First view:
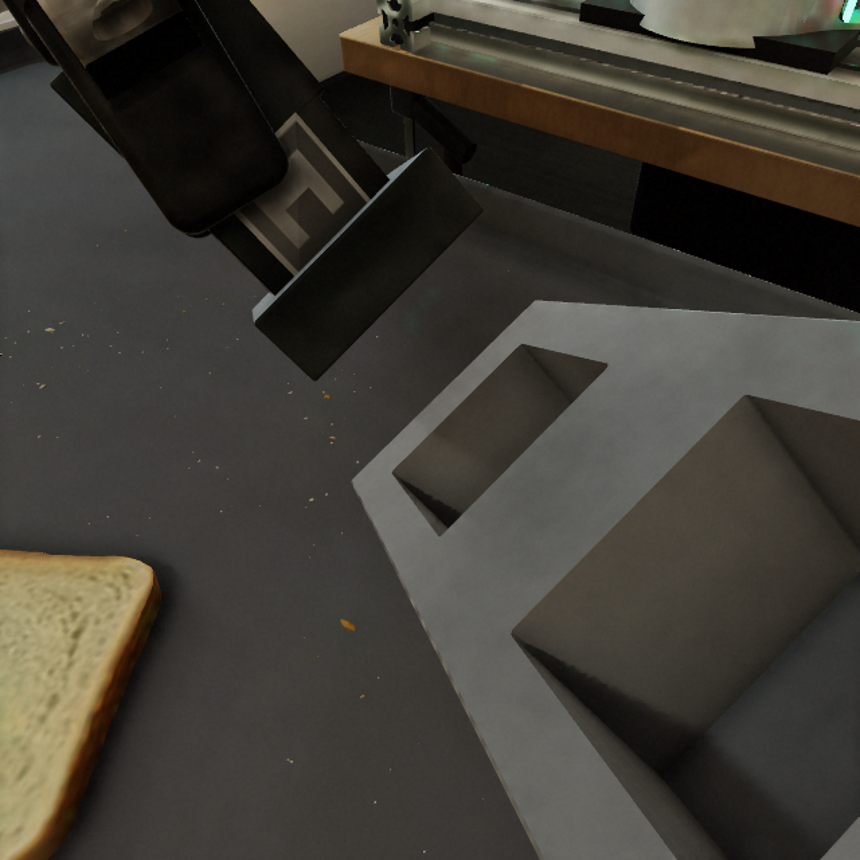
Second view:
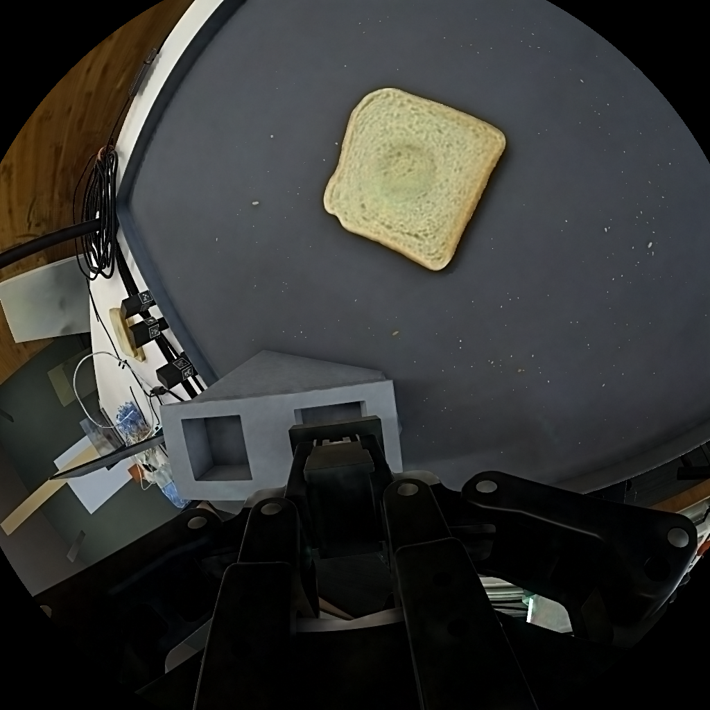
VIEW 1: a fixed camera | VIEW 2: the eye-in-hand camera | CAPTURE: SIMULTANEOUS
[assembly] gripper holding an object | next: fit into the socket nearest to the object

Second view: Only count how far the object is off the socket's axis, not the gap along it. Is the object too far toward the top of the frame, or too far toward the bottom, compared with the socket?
Too far toward the bottom
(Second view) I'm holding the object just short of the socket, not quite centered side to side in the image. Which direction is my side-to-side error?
Rightward.
